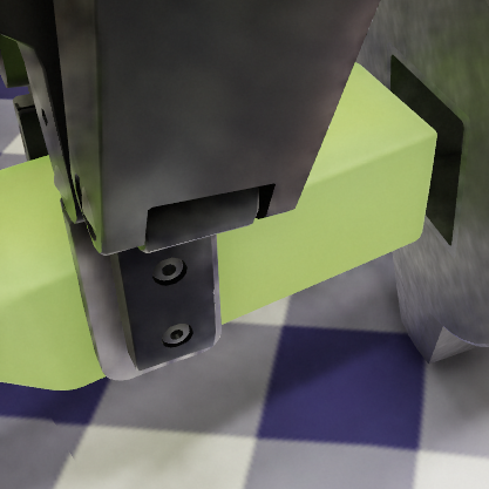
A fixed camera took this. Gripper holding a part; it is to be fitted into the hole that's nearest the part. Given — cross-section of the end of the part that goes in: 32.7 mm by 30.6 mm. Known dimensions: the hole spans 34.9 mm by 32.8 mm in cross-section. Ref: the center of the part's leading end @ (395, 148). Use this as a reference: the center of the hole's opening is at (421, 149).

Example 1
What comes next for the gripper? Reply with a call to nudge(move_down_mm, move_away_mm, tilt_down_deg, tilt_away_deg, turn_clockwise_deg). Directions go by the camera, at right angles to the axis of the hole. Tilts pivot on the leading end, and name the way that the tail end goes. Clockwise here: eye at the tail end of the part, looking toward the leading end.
nudge(1.7, -1.3, -6, 7, -6)

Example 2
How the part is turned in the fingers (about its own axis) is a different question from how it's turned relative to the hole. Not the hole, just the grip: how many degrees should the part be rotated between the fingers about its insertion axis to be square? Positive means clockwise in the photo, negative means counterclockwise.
-5°

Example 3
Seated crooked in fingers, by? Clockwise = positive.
+5°
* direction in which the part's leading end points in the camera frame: [0.84, -0.38, 0.39]
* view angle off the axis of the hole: 67°
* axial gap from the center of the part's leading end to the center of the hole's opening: 5.7 mm
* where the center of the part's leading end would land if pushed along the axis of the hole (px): (417, 142)
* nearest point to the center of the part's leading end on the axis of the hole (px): (398, 155)
